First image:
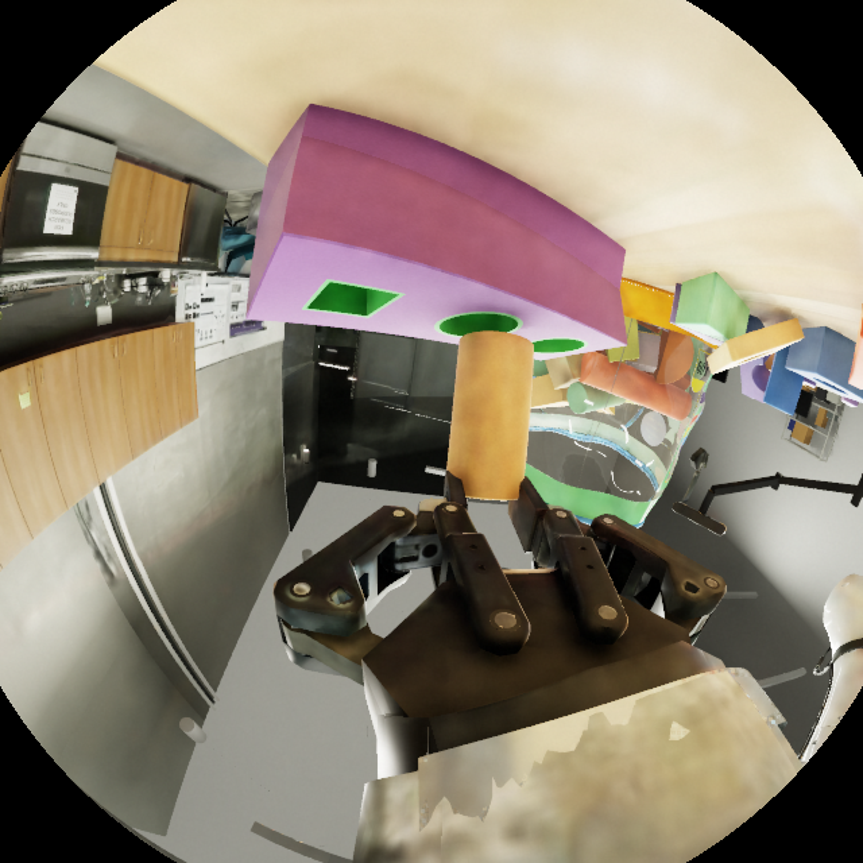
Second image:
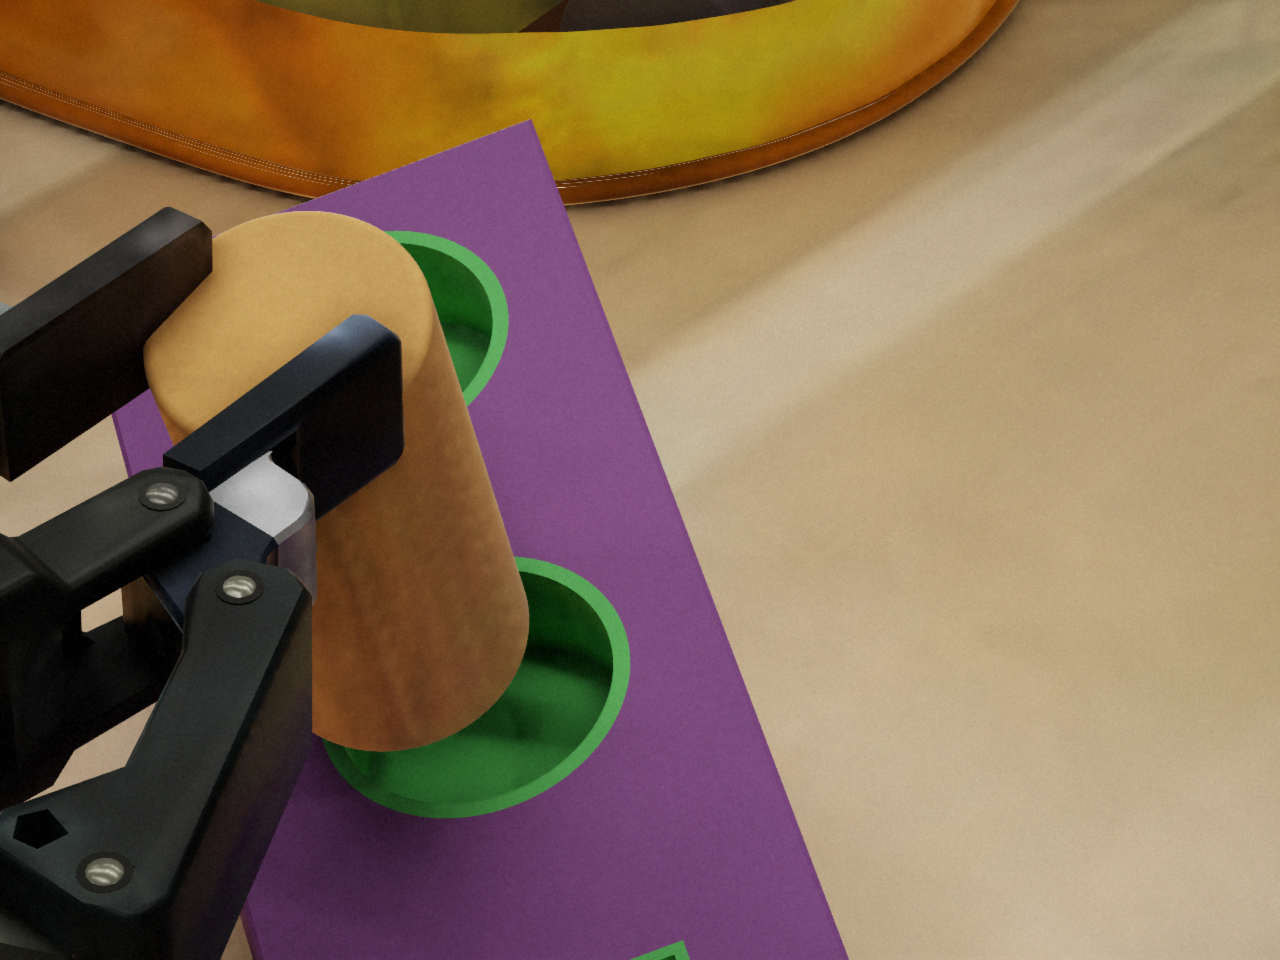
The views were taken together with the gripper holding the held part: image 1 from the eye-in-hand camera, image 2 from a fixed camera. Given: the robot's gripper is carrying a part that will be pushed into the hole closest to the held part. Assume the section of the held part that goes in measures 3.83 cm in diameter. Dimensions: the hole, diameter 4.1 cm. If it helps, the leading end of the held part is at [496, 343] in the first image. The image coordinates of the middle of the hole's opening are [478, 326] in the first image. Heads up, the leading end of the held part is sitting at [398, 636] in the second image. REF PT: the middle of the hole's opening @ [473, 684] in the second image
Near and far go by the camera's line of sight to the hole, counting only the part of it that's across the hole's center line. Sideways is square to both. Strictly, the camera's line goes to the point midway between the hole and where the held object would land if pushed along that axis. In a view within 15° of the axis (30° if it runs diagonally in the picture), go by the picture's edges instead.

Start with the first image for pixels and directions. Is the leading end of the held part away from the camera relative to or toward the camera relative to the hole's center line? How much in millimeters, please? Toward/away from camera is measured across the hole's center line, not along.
2 mm toward
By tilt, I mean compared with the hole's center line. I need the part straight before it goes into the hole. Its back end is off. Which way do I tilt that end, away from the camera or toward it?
Away from the camera.
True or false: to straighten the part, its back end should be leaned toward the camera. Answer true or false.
false
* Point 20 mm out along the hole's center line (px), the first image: [480, 364]
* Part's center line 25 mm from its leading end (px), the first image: [493, 391]
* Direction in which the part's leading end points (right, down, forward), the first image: [0.09, -1.00, 0.03]
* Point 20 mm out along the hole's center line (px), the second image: [436, 598]
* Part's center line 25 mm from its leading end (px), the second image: [362, 540]
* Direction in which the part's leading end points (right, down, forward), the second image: [0.15, 0.55, 0.82]
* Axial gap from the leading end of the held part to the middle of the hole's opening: 10 mm
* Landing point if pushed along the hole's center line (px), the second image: [416, 678]
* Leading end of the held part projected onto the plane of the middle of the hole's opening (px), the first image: [495, 324]
